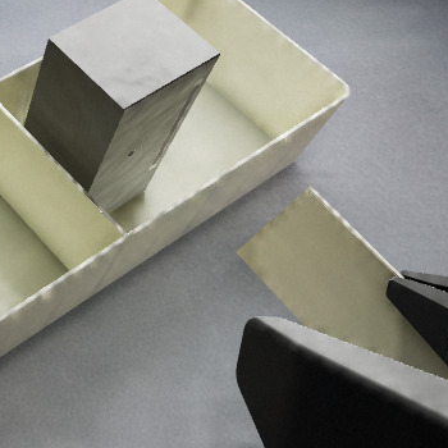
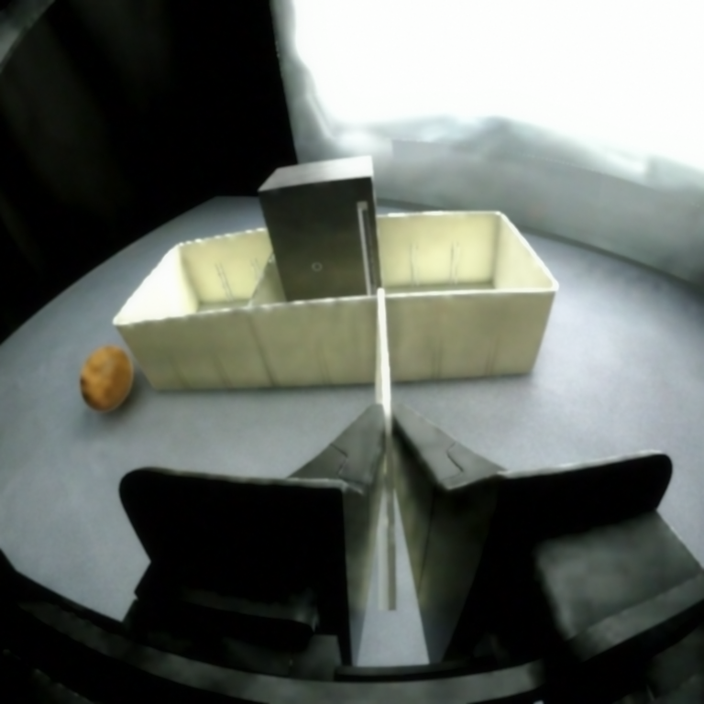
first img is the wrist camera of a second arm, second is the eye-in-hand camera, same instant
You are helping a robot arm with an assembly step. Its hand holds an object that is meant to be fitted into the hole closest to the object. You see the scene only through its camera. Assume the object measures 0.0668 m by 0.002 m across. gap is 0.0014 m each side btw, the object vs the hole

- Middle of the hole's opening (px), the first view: [173, 127]
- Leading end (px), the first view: [270, 221]
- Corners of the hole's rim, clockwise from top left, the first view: [193, 87], [200, 83], [156, 162], [150, 166]
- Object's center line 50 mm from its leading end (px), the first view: [345, 297]
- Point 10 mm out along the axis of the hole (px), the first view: [187, 140]
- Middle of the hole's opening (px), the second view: [368, 261]
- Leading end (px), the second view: [379, 345]
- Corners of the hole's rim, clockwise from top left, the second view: [358, 208], [367, 208], [377, 307], [369, 307]
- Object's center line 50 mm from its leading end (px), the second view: [382, 442]
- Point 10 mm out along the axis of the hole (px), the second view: [368, 270]
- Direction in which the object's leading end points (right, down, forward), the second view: [0.02, -0.75, 0.67]
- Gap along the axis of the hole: 68 mm
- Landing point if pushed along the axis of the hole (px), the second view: [376, 271]
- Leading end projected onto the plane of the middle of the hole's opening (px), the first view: [174, 132]

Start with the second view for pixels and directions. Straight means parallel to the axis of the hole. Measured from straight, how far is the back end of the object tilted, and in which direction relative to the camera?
5.0°, away from the camera

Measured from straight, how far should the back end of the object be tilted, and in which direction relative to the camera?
5.0°, toward the camera

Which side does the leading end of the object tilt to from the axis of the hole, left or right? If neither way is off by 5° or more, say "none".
none

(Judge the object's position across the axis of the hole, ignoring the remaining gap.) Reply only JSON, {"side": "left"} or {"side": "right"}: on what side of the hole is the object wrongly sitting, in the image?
{"side": "right"}

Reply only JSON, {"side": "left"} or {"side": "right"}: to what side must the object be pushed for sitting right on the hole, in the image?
{"side": "left"}

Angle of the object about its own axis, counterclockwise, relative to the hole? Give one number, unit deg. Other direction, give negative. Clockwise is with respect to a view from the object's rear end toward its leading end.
-5.0

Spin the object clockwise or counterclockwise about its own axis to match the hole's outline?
Counterclockwise

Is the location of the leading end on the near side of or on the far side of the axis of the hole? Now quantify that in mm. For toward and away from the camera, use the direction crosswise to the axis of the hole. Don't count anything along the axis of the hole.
Far side, 7 mm
